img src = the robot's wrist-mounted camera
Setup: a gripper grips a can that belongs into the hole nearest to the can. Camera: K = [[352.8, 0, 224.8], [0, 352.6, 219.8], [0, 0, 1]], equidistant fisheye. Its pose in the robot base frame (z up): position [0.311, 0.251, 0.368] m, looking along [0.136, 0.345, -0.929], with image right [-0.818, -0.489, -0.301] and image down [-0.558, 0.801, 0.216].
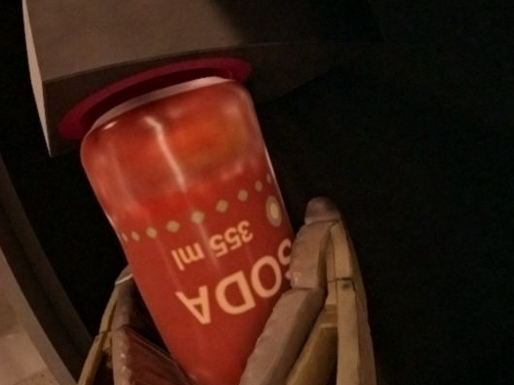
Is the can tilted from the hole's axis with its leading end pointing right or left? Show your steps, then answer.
Leading end at (156, 102)
50 mm back along its center line: (204, 226)
If it were straight, that would be at (199, 230)
The difference has a component of 6.7 px right
At about 2.68 px/mm, that's 6.7 / 2.68 = 2.5 mm
Its tail end leans asin(2.5 / 50) = 3° that way, so its leading end points left
Answer: Left
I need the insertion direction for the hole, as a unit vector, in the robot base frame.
[0.77, -0.64, 0.00]
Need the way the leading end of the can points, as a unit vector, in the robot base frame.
[0.78, -0.63, 0.08]
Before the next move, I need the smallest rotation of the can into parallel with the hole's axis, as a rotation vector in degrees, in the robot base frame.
[3, 4, -1]
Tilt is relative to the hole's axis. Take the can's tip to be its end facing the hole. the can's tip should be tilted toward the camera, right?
no
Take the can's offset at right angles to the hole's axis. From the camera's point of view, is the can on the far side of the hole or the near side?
The near side
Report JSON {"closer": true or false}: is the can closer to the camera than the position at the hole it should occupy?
{"closer": true}
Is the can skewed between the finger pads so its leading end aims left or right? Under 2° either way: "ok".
ok
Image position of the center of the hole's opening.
(156, 102)
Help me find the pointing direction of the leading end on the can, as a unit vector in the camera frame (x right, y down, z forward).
[-0.35, -0.92, -0.19]
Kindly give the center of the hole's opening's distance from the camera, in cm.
15.0 cm
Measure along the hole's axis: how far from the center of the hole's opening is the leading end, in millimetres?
4.4 mm
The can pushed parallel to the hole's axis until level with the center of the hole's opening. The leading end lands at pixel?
(153, 92)
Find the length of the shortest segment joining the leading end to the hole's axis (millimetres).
16.0
